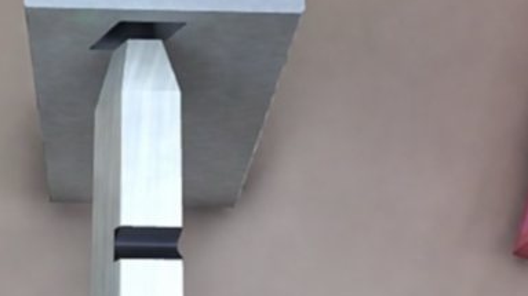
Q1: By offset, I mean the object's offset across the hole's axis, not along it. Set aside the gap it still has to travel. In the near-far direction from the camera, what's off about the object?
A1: It's too far from the camera.
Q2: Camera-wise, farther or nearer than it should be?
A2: Farther
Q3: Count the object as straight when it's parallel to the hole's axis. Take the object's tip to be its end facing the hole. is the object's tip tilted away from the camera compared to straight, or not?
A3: yes
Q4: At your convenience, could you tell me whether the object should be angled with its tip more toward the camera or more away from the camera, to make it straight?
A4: Toward
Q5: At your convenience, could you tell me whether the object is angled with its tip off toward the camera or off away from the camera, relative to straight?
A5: Away
